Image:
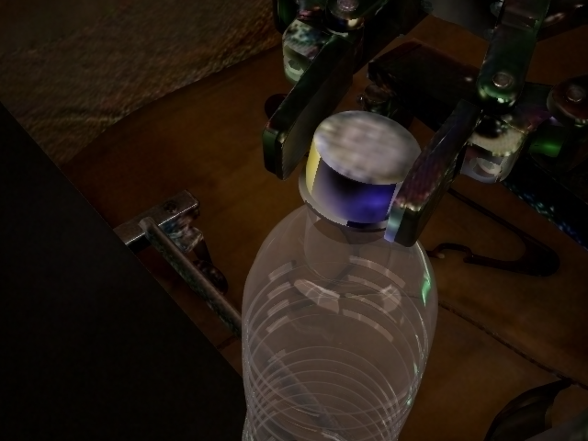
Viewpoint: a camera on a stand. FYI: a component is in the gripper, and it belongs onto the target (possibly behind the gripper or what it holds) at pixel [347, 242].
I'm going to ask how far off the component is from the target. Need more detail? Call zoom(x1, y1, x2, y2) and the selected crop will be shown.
zoom(210, 130, 450, 370)
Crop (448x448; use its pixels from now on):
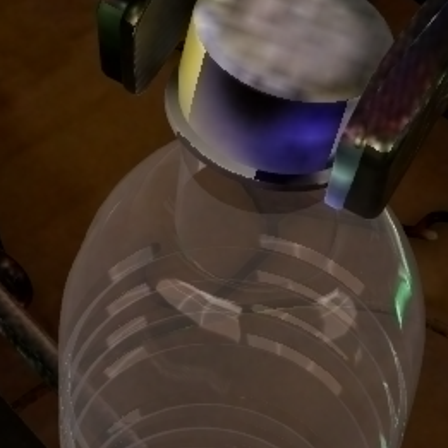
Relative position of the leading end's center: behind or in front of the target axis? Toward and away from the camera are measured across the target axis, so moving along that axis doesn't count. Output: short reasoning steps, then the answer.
Leading end at (269, 117), target at (256, 209)
Gap along the axis ≈ 18.0 mm
Pushed straight on, it lands at (258, 190)
Its miss has a component of 19.6 px away from the viewer
Scale that way ≈ 5.03 px/mm
Offset = 19.6 / 5.03 = 3.9 mm
Answer: behind
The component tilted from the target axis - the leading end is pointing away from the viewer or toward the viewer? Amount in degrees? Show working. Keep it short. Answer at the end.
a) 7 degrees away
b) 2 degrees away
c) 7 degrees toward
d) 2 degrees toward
Leading end at (269, 117)
10 mm back along its center line: (284, 68)
If it were straight, that would be at (275, 73)
The difference has a component of 6.5 px away from the viewer
At about 5.11 px/mm, that's 6.5 / 5.11 = 1.3 mm
Its rear end leans asin(1.3 / 10) = 7° that way, so its leading end points toward the viewer
Answer: c
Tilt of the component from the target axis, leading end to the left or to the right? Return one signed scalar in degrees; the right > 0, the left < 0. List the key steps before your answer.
Leading end at (269, 117)
10 mm back along its center line: (284, 68)
If it were straight, that would be at (275, 73)
The difference has a component of 8.1 px to the right
At about 6.89 px/mm, that's 8.1 / 6.89 = 1.2 mm
Its rear end leans asin(1.2 / 10) = 7° that way, so its leading end points to the left
Answer: -7
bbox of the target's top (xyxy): [139, 121, 373, 307]
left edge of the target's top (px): (139, 192)
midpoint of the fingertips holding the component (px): (230, 115)
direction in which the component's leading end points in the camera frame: [-0.18, 0.69, 0.70]
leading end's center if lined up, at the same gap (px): (267, 137)
